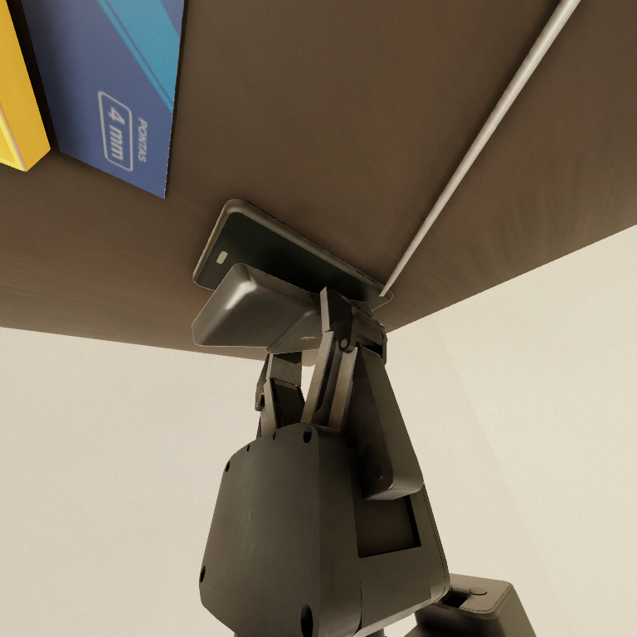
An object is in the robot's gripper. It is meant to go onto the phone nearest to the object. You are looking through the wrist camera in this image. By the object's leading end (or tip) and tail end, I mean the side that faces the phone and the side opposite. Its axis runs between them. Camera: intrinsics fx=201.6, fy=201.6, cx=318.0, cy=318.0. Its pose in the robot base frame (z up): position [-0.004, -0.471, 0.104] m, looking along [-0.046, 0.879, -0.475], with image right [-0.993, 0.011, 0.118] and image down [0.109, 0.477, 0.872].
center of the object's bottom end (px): (298, 314)
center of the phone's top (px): (308, 292)
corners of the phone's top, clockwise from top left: (229, 201), (396, 298), (340, 329), (189, 284)
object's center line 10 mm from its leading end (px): (302, 326)
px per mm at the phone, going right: 1.3
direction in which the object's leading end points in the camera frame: [-0.38, -0.83, 0.40]
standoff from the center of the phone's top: 19.1 mm
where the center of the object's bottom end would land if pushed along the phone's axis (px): (296, 293)
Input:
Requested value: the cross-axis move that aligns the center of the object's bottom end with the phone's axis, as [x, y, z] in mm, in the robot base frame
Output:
[-9.5, -0.1, 0.0]
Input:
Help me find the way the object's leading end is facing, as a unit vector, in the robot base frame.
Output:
[0.27, -0.05, -0.96]
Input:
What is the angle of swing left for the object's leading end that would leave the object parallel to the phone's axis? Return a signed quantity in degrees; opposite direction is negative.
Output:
-16
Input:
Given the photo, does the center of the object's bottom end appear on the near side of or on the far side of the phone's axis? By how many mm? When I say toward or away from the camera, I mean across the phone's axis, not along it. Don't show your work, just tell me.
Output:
0.4 mm to the far side
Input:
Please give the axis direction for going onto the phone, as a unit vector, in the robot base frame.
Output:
[0.00, 0.00, -1.00]
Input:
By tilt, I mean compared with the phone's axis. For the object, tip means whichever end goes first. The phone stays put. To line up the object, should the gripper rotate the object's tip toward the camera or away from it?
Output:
Rotate the tip 3° away from the camera.
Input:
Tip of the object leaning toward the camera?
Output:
Yes
